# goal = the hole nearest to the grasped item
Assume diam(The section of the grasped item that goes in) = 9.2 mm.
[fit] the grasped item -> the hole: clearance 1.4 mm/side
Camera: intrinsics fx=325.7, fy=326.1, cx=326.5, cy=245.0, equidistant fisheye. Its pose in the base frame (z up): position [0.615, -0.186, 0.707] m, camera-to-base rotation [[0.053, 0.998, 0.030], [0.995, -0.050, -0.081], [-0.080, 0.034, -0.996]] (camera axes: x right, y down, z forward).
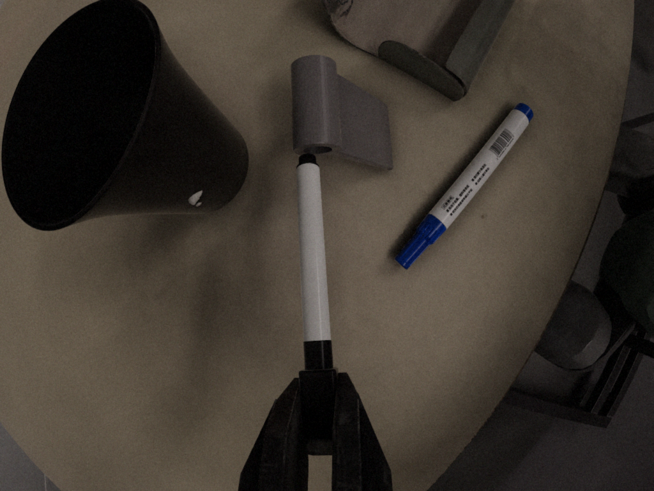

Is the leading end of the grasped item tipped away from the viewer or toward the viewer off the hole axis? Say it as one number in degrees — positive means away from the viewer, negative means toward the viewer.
+20
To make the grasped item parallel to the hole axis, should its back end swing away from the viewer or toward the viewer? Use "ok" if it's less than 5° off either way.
away
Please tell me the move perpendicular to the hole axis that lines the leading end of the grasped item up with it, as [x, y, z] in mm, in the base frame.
[0.0, 4.2, -1.6]
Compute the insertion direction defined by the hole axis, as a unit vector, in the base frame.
[-1.00, 0.00, 0.00]
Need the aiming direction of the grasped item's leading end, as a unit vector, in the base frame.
[-0.94, -0.04, -0.33]
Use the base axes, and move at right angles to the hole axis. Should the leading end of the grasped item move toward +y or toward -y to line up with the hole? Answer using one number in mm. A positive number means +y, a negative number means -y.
+4.2
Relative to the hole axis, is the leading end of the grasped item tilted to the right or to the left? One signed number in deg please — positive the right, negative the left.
0
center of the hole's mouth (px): [317, 150]
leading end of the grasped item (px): [307, 157]
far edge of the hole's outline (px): [317, 153]
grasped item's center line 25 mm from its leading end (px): [310, 213]
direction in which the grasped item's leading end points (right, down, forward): [-0.07, -0.95, 0.31]
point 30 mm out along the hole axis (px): [321, 222]
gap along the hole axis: 3.4 mm
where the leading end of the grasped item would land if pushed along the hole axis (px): [307, 150]
